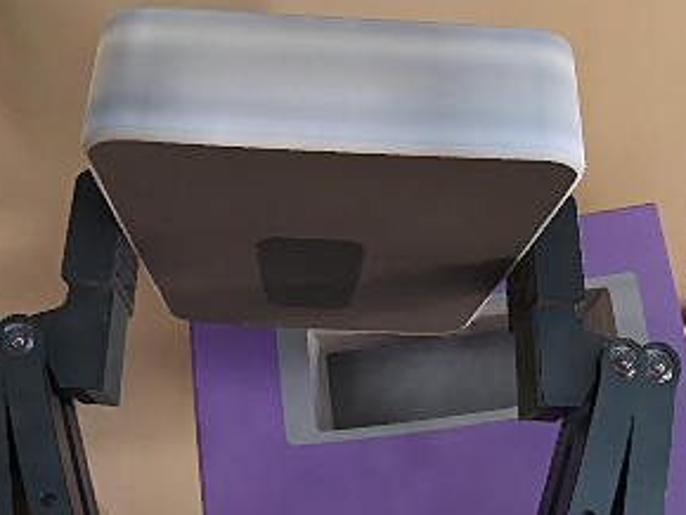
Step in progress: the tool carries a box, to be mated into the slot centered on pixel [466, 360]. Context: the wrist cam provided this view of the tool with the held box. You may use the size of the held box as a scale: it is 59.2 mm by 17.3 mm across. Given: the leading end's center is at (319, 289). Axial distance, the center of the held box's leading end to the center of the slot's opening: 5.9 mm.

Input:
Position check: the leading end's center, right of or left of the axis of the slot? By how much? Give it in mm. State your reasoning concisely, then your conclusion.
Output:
Leading end at (319, 289), slot at (466, 360)
Gap along the axis ≈ 5.9 mm
Pushed straight in, it lands at (322, 295)
Its miss has a component of 144.5 px left
Scale that way ≈ 4.83 px/mm
Offset = 144.5 / 4.83 = 29.9 mm
=> left, 29.9 mm
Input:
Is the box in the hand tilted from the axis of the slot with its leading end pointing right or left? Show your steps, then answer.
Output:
Leading end at (319, 289)
50 mm back along its center line: (326, 202)
If it were straight, that would be at (279, 215)
The difference has a component of 46.9 px right
At about 6.55 px/mm, that's 46.9 / 6.55 = 7.2 mm
Its rear end leans asin(7.2 / 50) = 8° that way, so its leading end points left
=> left
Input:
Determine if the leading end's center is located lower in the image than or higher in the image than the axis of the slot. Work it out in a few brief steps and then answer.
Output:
Leading end at (319, 289), slot at (466, 360)
Gap along the axis ≈ 5.9 mm
Pushed straight in, it lands at (322, 295)
Its miss has a component of 67.2 px up in the image
Scale that way ≈ 4.68 px/mm
Offset = 67.2 / 4.68 = 14.4 mm
=> higher
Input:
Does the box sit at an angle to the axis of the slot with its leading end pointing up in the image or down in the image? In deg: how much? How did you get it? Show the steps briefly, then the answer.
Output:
Leading end at (319, 289)
50 mm back along its center line: (326, 202)
If it were straight, that would be at (279, 215)
The difference has a component of 14.3 px up in the image
At about 6.26 px/mm, that's 14.3 / 6.26 = 2.3 mm
Its rear end leans asin(2.3 / 50) = 3° that way, so its leading end points down in the image
=> down, 3°
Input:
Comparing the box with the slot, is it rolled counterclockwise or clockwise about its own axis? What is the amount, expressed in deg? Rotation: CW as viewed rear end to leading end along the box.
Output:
clockwise, 7°
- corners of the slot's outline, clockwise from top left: (306, 328), (608, 285), (627, 387), (316, 432)
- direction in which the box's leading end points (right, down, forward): [-0.09, 0.50, 0.86]
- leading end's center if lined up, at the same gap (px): (468, 356)
